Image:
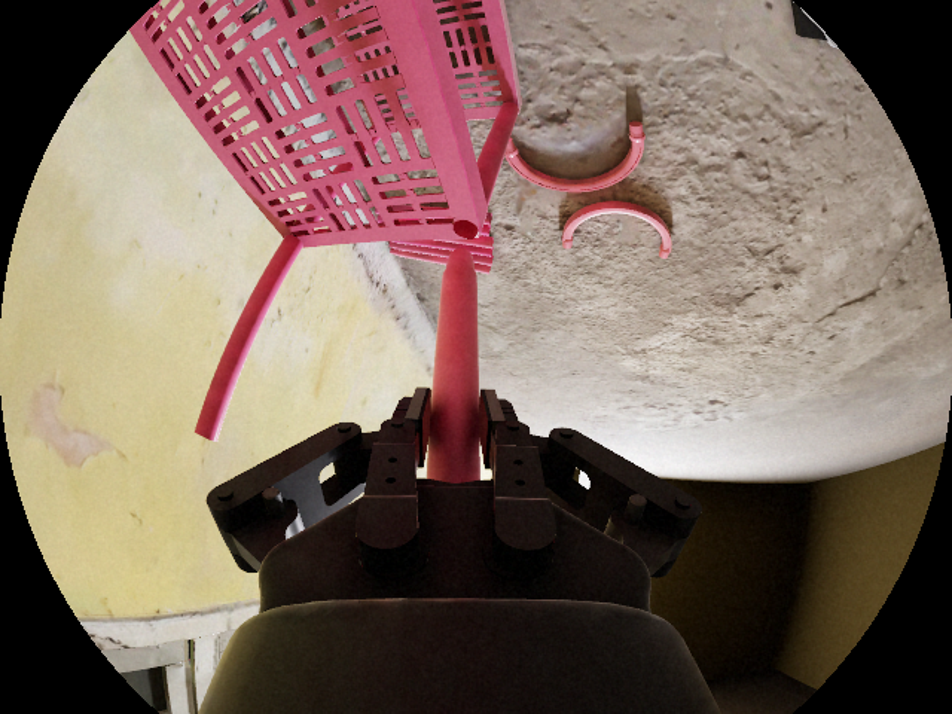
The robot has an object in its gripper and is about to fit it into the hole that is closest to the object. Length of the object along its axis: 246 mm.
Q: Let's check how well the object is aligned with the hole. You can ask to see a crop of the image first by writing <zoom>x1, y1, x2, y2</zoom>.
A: <zoom>370, 210, 530, 370</zoom>
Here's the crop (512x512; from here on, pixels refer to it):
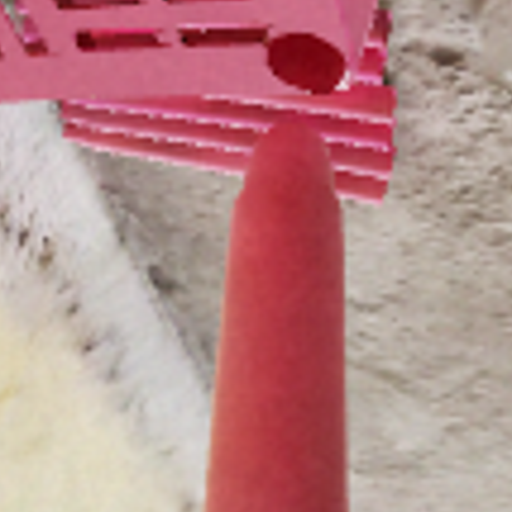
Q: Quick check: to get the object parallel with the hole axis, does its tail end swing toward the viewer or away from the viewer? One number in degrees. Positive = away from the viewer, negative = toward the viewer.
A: 18
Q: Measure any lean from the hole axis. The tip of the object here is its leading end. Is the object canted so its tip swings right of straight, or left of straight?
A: Left
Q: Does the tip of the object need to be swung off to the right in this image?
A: Yes.
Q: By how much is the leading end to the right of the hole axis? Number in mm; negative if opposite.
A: 3.6
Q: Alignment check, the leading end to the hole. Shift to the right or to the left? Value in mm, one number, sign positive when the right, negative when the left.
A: -3.6
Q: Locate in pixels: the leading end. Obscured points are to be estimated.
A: (290, 153)
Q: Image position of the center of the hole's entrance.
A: (306, 61)
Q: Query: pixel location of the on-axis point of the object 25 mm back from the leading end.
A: (287, 218)
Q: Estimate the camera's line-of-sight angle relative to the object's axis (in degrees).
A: 35
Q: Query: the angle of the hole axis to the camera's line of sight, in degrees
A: 47
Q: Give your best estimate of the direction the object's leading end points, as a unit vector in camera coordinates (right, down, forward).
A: [-0.01, -0.79, 0.61]
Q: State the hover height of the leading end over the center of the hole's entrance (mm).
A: 30.8
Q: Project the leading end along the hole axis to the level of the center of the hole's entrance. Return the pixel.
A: (319, 65)
